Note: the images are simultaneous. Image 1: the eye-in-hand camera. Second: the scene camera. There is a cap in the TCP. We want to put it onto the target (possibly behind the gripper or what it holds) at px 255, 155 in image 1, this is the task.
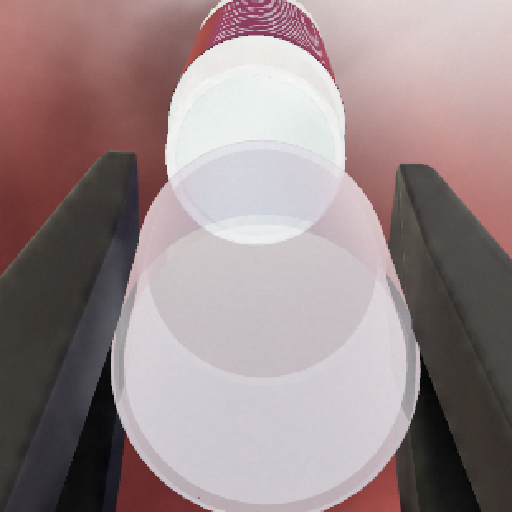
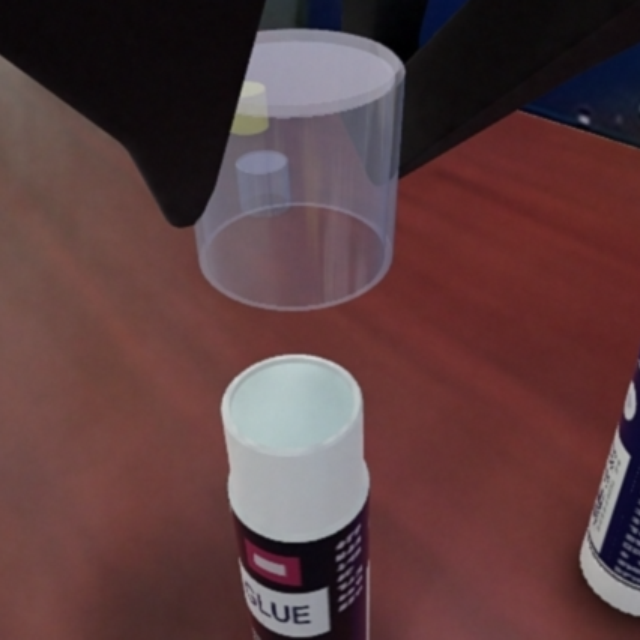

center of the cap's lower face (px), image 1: (261, 263)
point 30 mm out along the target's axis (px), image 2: (278, 238)
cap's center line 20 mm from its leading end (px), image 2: (290, 104)
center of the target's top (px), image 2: (291, 399)

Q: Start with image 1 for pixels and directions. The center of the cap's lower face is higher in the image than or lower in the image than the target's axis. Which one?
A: lower

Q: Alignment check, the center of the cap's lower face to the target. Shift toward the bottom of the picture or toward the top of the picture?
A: up
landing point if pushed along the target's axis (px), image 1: (262, 187)

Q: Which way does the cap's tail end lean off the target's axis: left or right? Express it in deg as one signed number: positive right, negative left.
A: 1
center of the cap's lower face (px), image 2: (295, 251)

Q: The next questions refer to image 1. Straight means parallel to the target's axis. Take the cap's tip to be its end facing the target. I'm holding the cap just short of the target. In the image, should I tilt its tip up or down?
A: Down

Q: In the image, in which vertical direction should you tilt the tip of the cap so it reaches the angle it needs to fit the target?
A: Down
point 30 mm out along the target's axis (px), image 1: (252, 224)
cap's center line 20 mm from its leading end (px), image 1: (264, 347)

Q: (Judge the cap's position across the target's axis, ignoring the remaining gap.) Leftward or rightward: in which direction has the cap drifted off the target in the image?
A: Rightward

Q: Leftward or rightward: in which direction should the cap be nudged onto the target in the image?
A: Leftward
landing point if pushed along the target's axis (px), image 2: (306, 414)
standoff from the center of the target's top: 30.0 mm
